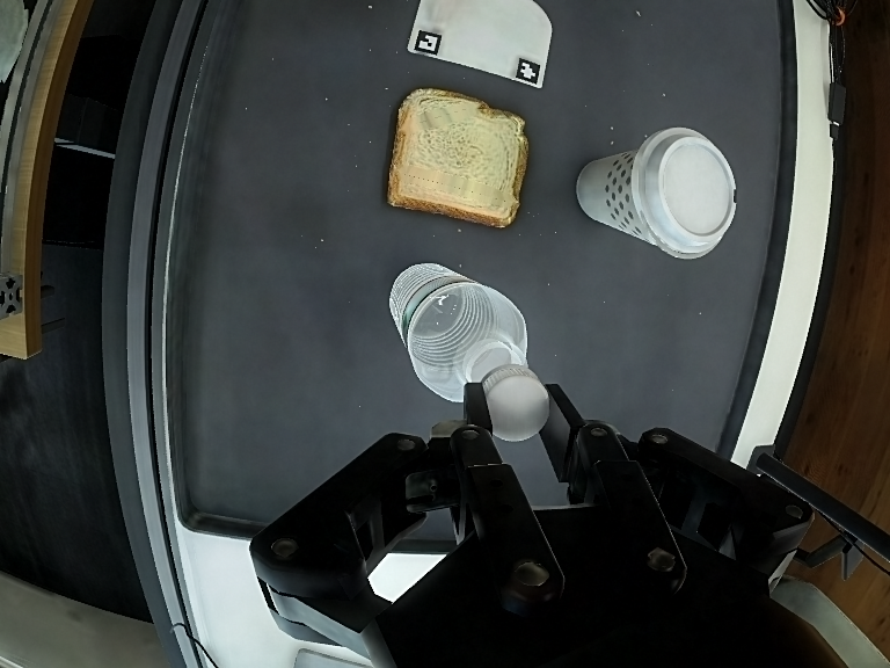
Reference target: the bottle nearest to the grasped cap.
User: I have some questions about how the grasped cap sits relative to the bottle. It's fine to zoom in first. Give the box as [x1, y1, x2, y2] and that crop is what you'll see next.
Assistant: [430, 350, 560, 480]
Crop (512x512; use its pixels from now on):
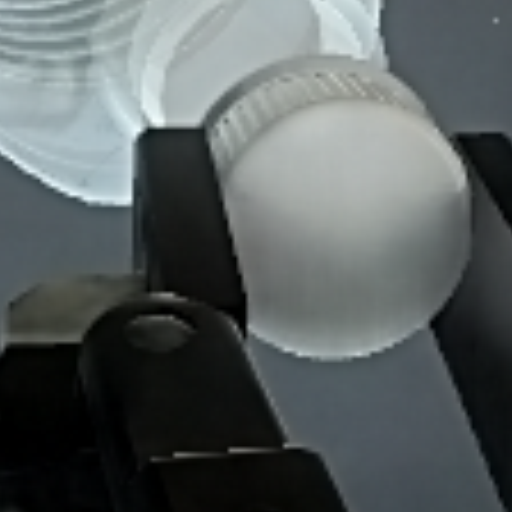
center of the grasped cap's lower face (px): (312, 185)
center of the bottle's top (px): (264, 92)
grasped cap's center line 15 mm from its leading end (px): (341, 230)
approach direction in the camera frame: [-0.18, -0.24, 0.95]
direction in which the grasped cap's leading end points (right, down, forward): [-0.04, -0.14, 0.99]
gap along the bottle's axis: 6.2 mm
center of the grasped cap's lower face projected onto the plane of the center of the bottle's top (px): (293, 163)
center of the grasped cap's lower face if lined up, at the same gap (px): (283, 113)
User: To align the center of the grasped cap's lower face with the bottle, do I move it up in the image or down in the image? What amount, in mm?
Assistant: up, 8.0 mm
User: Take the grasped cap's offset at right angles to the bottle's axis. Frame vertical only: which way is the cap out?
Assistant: Toward the bottom
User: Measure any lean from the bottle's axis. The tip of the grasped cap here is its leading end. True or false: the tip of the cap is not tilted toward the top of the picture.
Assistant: True
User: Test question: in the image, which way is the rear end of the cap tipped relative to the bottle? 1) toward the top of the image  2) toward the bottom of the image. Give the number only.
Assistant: 1
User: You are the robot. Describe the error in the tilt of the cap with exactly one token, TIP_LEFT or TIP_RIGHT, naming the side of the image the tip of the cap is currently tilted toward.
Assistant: TIP_RIGHT
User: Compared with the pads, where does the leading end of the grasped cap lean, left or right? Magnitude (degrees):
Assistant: left, 1 deg
